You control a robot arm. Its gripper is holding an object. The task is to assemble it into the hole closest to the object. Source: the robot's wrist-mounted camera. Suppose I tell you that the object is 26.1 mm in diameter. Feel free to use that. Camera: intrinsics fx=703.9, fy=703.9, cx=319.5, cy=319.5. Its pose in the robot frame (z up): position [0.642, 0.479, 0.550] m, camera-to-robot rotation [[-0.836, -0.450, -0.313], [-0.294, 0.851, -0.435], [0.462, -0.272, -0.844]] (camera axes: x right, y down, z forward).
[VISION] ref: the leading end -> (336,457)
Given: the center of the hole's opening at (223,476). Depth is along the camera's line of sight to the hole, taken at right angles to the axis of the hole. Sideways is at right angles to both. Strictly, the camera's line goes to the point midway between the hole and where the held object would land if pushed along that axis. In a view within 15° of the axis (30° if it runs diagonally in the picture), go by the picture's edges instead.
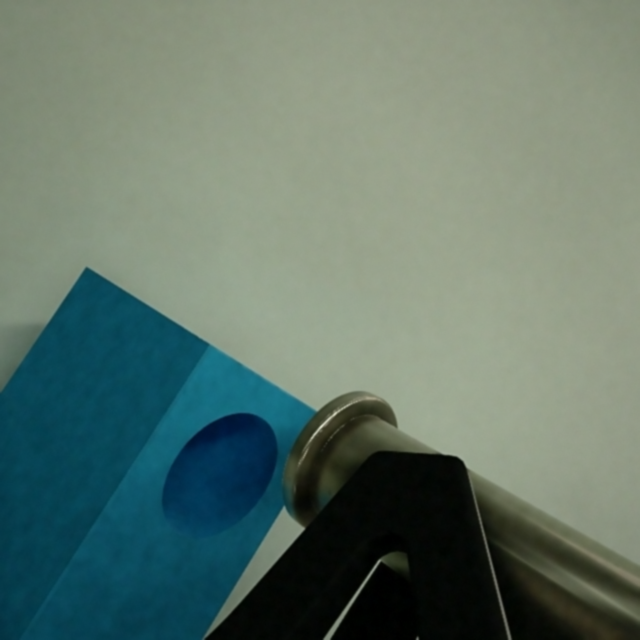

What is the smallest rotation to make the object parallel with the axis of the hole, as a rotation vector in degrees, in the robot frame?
[-1, 0, 0]
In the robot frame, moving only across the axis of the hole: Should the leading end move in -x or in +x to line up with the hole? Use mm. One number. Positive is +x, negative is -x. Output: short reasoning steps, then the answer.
Move down in the image ≈ 15.4 mm, along [0.20, 0.93, -0.32]
Move away from the camera ≈ 6.0 mm, along [-0.84, 0.00, -0.53]
x: 15.4 × 0.2 + 6.0 × -0.84 = -2.0 mm
So: -2.0
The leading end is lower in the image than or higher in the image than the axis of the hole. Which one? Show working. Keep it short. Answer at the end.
Leading end at (336,457), hole at (223,476)
Gap along the axis ≈ 24.3 mm
Pushed straight in, it lands at (254,401)
Its miss has a component of 78.1 px up in the image
Scale that way ≈ 5.06 px/mm
Offset = 78.1 / 5.06 = 15.4 mm
So: higher
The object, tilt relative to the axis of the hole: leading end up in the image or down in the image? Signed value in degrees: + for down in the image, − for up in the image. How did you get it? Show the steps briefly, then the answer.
Leading end at (336,457)
50 mm back along its center line: (601,629)
If it were straight, that would be at (598,634)
The difference has a component of 5.8 px up in the image
At about 7.76 px/mm, that's 5.8 / 7.76 = 0.7 mm
Its back end leans asin(0.7 / 50) = 1° that way, so its leading end points down in the image
So: 1
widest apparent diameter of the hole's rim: 143 px
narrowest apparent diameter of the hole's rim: 92 px
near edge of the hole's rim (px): (181,448)
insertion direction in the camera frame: [-0.66, -0.33, 0.67]
